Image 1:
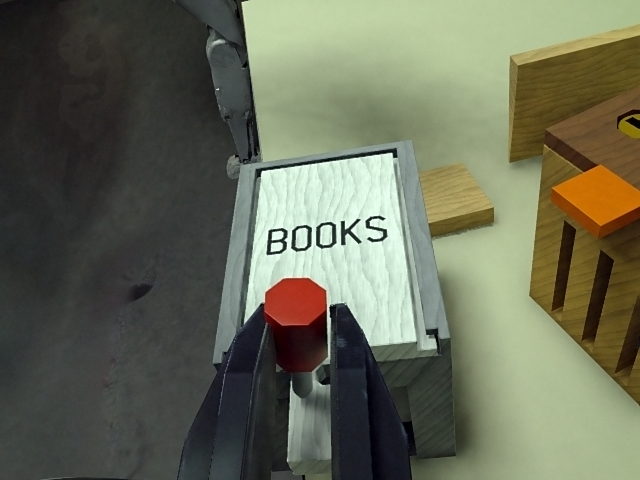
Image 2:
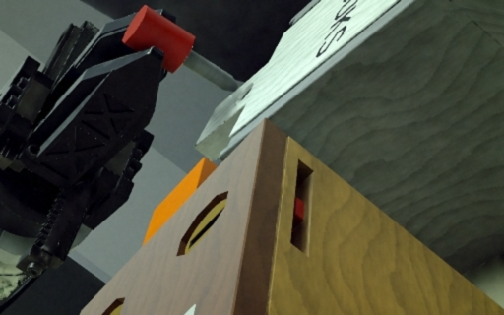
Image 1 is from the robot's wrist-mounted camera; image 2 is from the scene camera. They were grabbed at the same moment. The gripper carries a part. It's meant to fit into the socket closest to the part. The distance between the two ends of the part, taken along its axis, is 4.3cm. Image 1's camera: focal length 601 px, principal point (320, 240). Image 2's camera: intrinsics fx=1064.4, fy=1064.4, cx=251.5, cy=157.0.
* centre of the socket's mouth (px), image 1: (326, 372)
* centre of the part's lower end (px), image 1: (303, 394)
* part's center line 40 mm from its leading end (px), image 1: (296, 308)
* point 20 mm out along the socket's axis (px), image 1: (314, 333)
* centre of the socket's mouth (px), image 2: (244, 93)
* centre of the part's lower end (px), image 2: (236, 88)
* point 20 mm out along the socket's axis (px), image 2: (200, 57)
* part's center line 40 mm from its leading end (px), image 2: (141, 28)
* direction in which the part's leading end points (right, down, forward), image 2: [0.81, 0.49, 0.33]
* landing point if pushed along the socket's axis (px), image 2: (239, 91)
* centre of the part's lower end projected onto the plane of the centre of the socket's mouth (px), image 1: (304, 397)
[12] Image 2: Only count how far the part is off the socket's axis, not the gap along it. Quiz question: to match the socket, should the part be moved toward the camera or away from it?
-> Toward it
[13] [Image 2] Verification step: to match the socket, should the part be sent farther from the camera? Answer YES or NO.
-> NO
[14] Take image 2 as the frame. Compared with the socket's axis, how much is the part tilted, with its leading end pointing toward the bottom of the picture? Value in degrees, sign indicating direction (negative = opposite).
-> -6
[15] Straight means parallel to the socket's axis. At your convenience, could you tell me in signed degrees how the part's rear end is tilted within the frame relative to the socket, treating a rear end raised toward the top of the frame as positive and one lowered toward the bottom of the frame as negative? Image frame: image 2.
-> -6°
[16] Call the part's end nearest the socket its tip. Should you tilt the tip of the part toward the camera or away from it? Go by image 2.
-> toward
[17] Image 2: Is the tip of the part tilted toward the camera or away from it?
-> away
